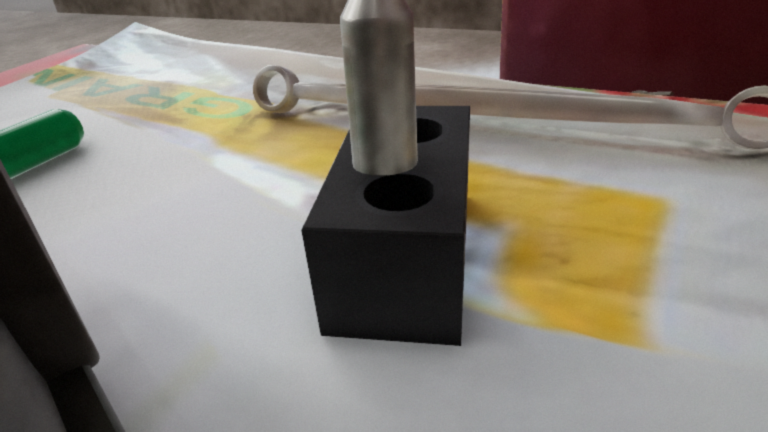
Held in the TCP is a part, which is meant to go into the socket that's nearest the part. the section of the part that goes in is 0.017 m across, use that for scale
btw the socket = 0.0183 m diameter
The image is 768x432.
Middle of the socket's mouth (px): (399, 191)
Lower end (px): (385, 164)
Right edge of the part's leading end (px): (417, 162)
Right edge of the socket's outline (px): (434, 189)
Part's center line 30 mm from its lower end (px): (379, 43)
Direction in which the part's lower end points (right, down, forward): [0.04, 0.89, 0.45]
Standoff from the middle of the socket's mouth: 5.8 mm
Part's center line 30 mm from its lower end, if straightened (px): (377, 47)
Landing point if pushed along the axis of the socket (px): (386, 183)
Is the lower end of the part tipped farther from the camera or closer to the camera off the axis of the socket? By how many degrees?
Closer, 7.5°
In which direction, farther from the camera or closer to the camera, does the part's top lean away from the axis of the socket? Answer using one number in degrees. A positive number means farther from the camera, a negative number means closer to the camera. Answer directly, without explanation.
+7.5
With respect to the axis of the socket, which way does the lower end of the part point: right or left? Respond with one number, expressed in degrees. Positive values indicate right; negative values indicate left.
-1.1
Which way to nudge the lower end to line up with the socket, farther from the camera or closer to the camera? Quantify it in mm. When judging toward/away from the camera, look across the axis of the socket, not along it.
Closer, 4.6 mm
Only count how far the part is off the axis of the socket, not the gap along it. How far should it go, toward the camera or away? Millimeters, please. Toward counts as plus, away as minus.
+4.6 mm
